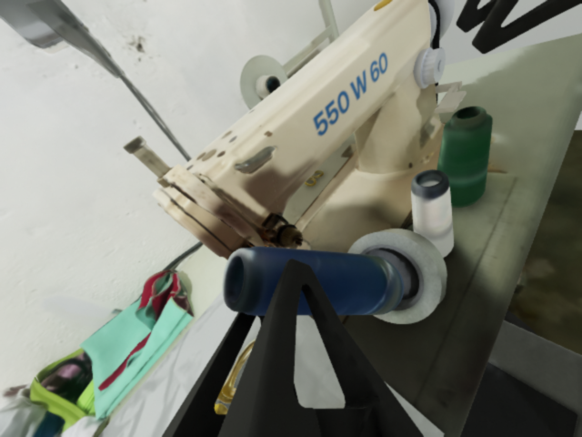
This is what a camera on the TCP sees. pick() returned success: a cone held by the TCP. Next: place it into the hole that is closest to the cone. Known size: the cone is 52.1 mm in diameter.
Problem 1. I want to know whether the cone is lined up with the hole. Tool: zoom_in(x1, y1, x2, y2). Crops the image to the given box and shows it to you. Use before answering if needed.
zoom_in(190, 127, 500, 437)
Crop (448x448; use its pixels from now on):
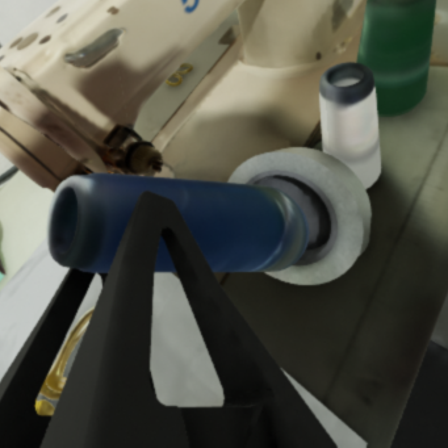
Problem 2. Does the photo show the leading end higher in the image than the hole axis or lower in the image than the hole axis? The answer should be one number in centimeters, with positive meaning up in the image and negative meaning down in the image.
-0.57
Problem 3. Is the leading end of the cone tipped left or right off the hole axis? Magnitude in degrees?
10° right
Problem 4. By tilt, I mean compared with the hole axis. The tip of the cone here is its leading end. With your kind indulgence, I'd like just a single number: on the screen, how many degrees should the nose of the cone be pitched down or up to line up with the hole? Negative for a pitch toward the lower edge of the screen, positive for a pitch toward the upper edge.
+14°
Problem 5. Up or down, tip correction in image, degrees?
Up 14°
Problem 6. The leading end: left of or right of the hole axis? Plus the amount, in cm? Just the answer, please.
0.36 cm left
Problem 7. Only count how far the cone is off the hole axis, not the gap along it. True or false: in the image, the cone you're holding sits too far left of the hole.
True
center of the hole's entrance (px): (282, 217)
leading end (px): (272, 227)
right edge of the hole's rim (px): (331, 227)
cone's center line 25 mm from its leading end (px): (251, 226)
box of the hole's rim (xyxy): [241, 175, 331, 260]
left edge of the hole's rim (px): (241, 208)
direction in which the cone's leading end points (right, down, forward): [0.77, 0.21, 0.60]
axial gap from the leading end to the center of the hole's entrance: 0.73 cm
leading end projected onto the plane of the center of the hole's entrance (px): (276, 224)
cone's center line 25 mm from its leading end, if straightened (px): (257, 238)
